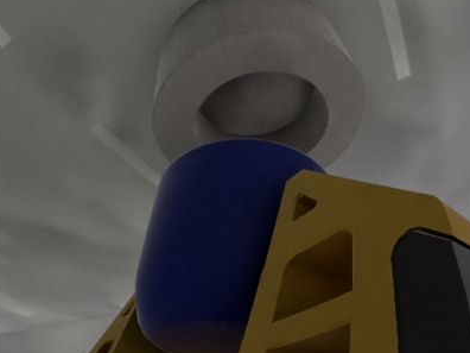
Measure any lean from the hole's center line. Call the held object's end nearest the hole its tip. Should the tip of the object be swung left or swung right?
It should be swung left.

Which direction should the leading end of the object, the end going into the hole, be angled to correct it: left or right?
left

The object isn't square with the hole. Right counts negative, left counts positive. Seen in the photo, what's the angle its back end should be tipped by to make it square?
-7°

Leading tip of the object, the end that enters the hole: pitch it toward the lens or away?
Toward the lens

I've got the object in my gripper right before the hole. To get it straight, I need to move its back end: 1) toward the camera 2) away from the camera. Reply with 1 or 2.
2

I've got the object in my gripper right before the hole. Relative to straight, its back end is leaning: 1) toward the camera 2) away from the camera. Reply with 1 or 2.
1

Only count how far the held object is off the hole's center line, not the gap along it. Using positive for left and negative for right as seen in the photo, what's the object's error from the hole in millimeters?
+7.8 mm

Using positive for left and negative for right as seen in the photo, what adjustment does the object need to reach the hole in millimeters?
-7.8 mm

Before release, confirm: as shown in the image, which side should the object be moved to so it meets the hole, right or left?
Right

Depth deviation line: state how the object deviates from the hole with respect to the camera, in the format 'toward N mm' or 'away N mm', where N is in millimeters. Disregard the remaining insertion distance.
toward 8.1 mm

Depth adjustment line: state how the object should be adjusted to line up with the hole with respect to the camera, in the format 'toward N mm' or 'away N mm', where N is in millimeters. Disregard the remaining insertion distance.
away 8.1 mm

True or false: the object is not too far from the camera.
True
